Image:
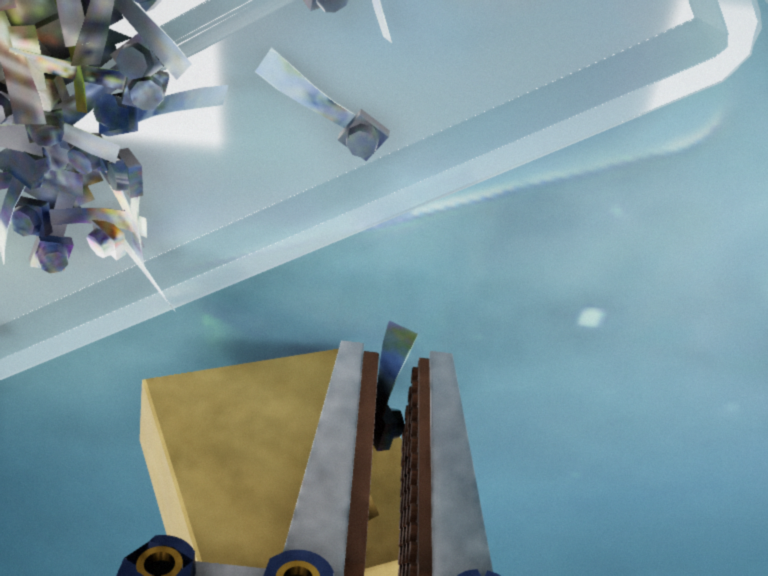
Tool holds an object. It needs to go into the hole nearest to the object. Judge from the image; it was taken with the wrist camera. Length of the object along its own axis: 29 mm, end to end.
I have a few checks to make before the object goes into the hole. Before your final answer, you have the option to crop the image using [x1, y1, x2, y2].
[230, 240, 540, 550]
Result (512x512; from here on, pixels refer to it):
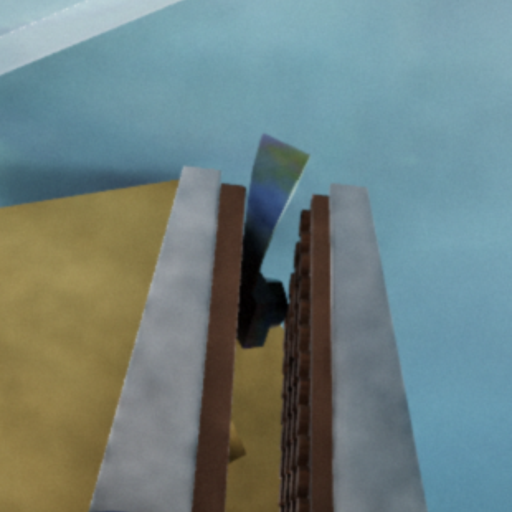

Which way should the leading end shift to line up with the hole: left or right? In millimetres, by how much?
left, 3.7 mm

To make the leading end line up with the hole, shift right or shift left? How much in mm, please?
left, 3.7 mm

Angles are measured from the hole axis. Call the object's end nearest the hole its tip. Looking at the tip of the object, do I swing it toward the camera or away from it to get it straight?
Away

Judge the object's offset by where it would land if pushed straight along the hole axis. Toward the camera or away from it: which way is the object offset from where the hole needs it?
Away

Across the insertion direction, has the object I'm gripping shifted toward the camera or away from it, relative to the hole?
It has shifted away from the camera.
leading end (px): (249, 325)
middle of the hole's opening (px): (189, 430)
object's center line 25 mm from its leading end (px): (296, 169)
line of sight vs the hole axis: 38°
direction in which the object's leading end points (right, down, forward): [-0.21, 0.80, 0.56]

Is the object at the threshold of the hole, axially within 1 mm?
no
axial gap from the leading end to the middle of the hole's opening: 16.5 mm
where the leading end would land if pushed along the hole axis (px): (225, 409)
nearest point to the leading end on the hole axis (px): (212, 346)
